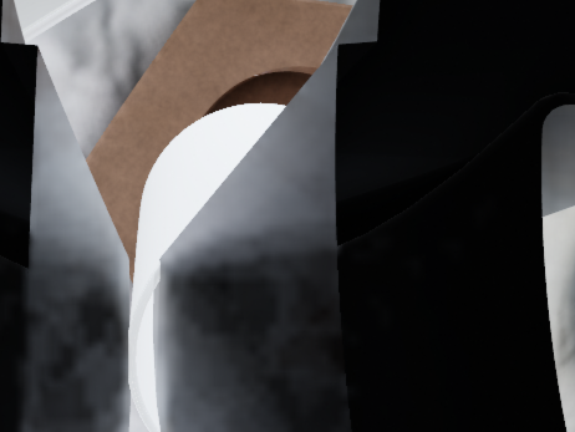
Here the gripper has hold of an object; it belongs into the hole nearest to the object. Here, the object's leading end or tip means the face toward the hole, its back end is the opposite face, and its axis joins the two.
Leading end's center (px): (254, 213)
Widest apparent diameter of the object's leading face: 226 px
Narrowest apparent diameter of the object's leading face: 206 px
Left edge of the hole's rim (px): (178, 190)
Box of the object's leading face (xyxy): [140, 101, 363, 311]
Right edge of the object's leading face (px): (363, 211)
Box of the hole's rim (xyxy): [180, 67, 411, 307]
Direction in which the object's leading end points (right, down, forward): [-0.12, -0.37, 0.92]
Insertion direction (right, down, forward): [-0.14, -0.12, 0.98]
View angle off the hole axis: 15°
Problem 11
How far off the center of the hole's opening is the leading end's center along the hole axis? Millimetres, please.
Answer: Can't tell exactly when looking along the axis: about 4 to 18 mm. A look from the side would settle it.
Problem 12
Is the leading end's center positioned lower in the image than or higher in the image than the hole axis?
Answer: Lower
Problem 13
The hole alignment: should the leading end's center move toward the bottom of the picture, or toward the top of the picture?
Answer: Up
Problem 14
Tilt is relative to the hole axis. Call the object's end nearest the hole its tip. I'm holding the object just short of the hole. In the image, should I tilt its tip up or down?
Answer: Down
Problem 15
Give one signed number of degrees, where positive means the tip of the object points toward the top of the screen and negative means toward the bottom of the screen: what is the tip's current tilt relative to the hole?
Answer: 15
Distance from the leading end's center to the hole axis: 11 mm
